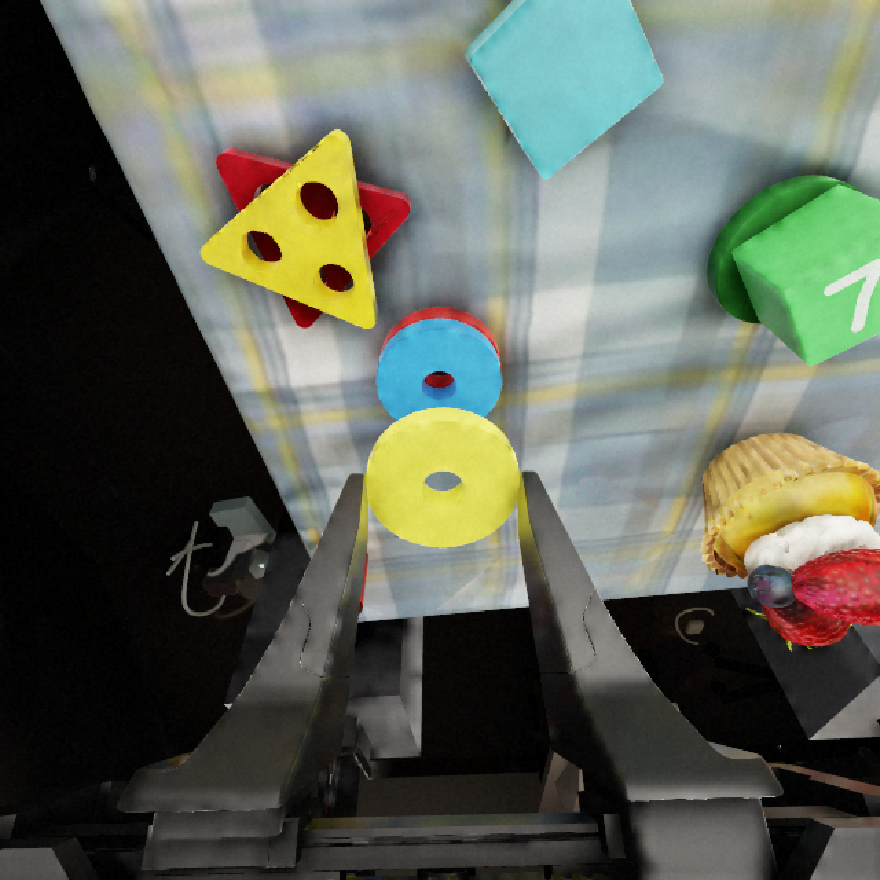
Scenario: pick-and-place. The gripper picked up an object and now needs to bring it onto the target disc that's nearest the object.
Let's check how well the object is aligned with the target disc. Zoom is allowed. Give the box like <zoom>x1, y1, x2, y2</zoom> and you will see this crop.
<zoom>300, 300, 650, 650</zoom>
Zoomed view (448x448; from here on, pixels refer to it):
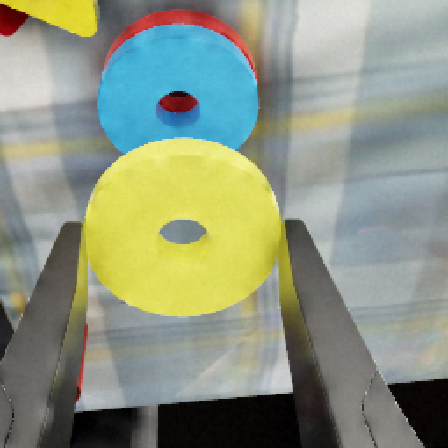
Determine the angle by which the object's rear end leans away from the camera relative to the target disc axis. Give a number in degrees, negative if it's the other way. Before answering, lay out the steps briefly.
Leading end at (182, 222)
10 mm back along its center line: (183, 248)
If it were straight, that would be at (183, 254)
The difference has a component of 5.9 px nearer to the camera
At about 3.14 px/mm, that's 5.9 / 3.14 = 1.9 mm
Its rear end leans asin(1.9 / 10) = 11° that way, so its leading end points further from the camera
Final answer: -11
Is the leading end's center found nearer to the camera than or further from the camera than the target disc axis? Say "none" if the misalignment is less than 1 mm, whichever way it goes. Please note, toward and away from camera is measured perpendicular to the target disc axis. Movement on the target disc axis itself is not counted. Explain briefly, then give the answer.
Leading end at (182, 222), target disc at (178, 110)
Gap along the axis ≈ 38.3 mm
Pushed straight on, it lands at (180, 125)
Its miss has a component of 15.4 px further from the camera
Scale that way ≈ 2.99 px/mm
Offset = 15.4 / 2.99 = 5.2 mm
Final answer: further
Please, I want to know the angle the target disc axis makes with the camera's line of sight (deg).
34
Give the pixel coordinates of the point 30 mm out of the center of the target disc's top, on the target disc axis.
(179, 182)
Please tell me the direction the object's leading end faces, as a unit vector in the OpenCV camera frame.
[-0.01, -0.50, 0.87]
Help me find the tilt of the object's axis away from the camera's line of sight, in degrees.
34
